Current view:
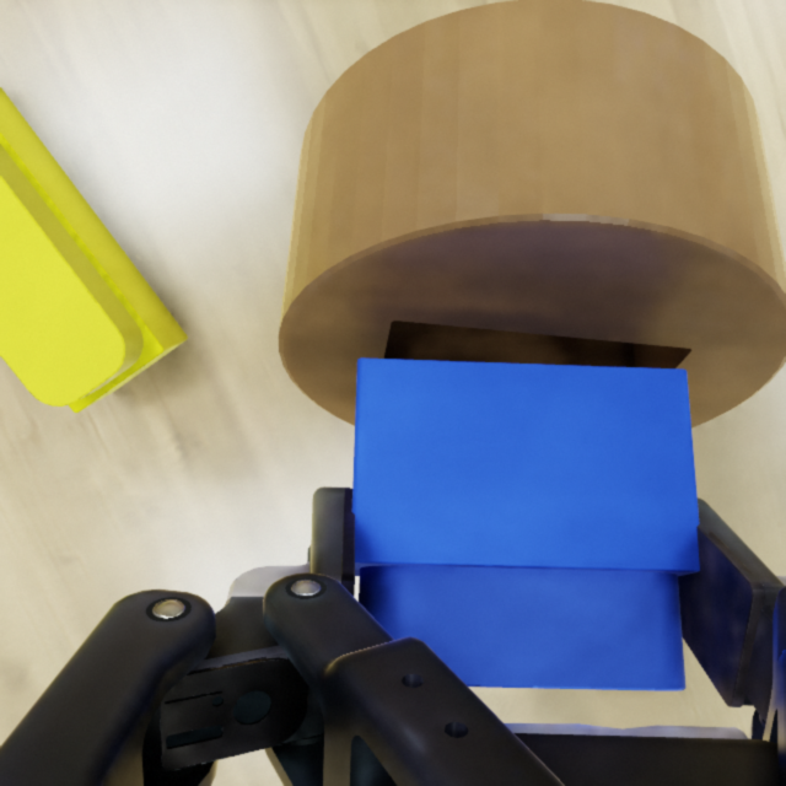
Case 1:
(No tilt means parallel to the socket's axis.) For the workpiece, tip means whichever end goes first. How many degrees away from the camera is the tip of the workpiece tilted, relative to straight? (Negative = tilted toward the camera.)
-8.8°
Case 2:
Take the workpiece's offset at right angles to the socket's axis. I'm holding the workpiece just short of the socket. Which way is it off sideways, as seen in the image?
Left.
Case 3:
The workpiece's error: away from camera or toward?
Toward the camera.
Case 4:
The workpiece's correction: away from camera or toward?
Away from the camera.
